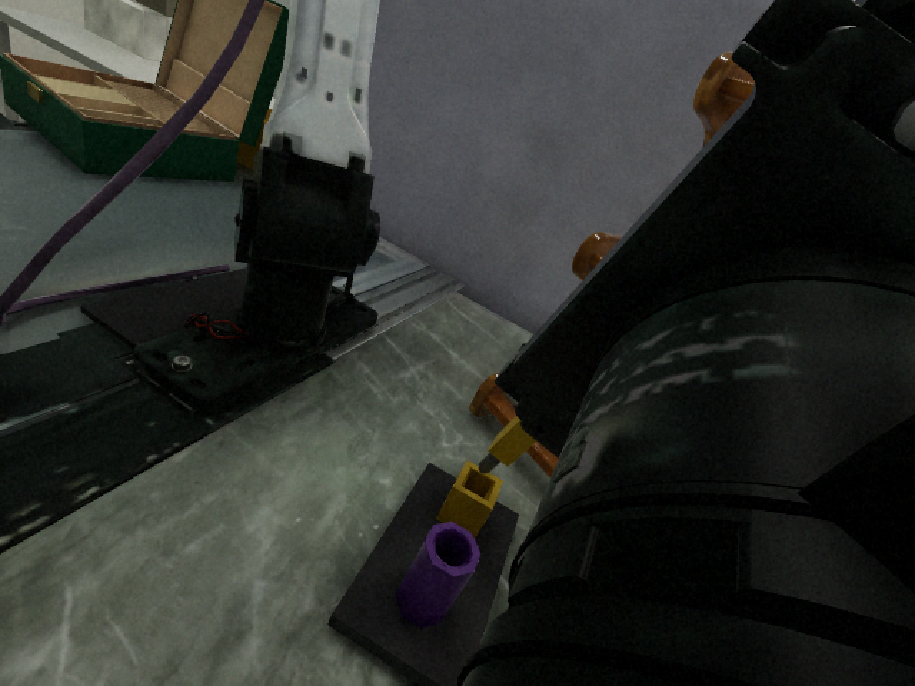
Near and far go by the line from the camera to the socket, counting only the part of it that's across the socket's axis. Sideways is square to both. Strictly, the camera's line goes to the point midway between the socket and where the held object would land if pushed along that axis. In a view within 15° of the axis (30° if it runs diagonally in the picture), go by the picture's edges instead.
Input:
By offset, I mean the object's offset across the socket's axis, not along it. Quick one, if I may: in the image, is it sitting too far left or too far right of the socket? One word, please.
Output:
left

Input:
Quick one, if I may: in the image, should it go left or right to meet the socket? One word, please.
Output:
right

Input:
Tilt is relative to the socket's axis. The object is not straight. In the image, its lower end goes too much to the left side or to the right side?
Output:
left

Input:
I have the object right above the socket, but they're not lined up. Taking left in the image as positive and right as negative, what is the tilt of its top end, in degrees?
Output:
-11.7°

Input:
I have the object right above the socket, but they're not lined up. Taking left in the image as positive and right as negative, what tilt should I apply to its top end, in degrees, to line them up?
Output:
11.7°

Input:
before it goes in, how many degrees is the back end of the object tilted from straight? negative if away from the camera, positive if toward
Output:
+7.5°

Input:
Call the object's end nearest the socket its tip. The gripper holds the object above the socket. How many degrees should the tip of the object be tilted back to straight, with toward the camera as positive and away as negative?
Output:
+7.5°
